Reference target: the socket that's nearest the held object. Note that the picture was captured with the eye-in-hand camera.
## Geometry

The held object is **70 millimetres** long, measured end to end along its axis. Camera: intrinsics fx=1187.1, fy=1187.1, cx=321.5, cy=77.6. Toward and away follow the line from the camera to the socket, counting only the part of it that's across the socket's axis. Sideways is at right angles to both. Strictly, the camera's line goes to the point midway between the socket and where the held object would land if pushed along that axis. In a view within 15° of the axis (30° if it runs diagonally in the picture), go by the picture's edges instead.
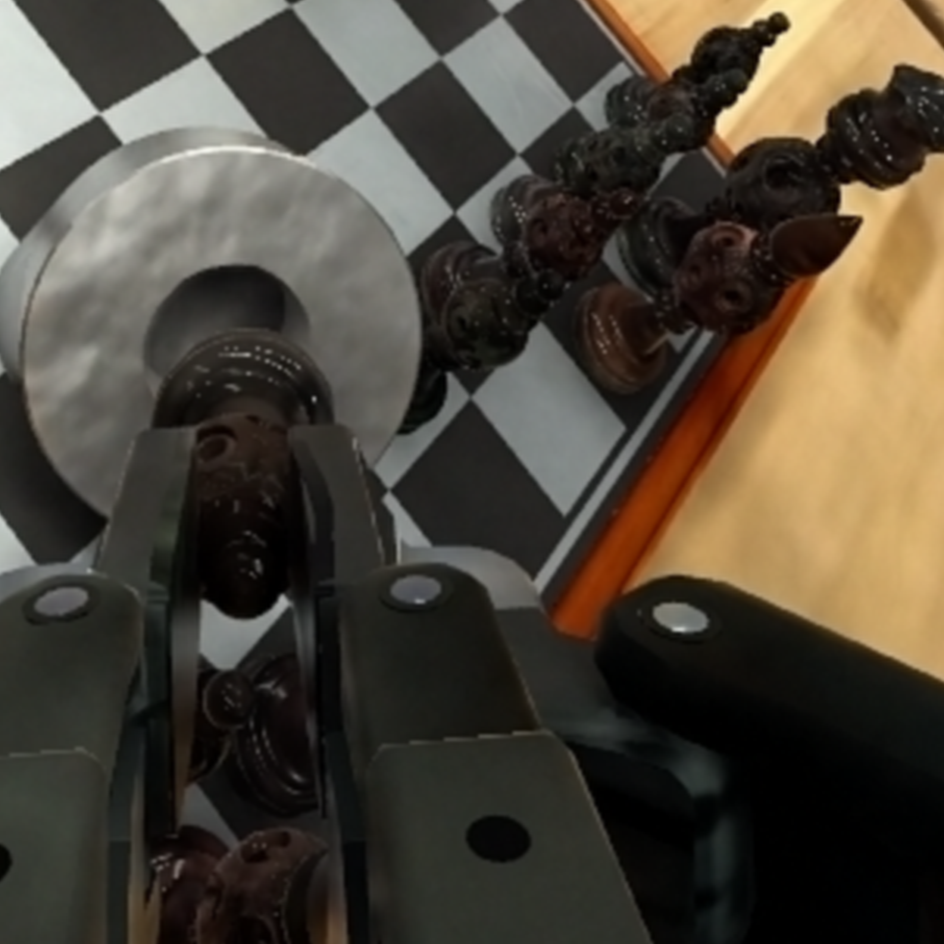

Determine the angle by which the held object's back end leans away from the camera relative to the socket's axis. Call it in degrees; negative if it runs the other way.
-9.0
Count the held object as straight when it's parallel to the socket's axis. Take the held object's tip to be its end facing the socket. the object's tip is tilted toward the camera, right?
no
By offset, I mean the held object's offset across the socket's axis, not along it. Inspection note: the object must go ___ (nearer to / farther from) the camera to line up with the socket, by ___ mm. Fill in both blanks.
Nearer to, 1.7 mm
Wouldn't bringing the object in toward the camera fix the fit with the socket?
Yes
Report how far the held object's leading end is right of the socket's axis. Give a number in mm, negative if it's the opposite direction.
-3.2
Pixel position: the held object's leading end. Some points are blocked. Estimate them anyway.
(244, 418)
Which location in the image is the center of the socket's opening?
(229, 348)
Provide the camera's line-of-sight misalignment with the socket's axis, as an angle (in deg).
18.3
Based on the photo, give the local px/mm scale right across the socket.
5.6
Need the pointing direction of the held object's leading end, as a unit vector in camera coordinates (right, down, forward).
[-0.07, 0.04, 1.00]
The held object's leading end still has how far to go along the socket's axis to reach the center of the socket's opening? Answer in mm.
28.6 mm
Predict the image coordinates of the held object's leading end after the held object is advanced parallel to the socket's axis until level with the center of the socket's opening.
(217, 365)
